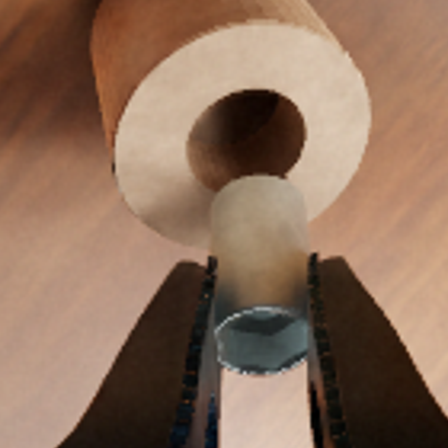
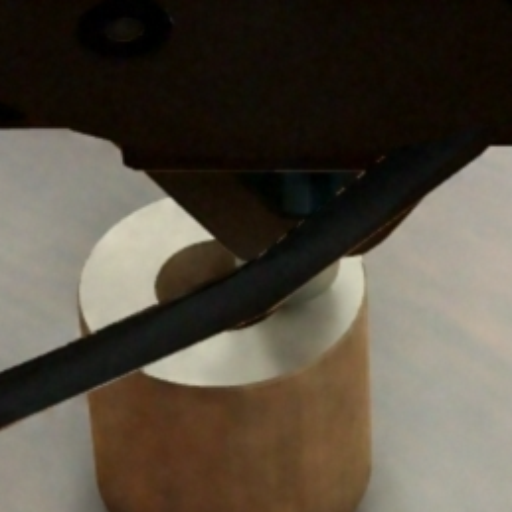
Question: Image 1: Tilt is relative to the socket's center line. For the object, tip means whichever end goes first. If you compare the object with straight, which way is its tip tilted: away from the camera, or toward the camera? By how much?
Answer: Toward the camera, 3 degrees
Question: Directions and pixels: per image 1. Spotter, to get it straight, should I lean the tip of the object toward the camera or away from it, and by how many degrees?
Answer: Away from the camera, 3°
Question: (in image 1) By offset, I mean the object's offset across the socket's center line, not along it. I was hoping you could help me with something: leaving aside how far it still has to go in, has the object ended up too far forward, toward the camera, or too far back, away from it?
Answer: back
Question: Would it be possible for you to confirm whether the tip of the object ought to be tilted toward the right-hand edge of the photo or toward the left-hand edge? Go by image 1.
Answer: It ought to be tilted toward the left-hand edge.
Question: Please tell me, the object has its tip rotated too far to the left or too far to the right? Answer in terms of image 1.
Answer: Too far to the right.
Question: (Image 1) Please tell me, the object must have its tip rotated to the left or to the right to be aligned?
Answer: To the left.
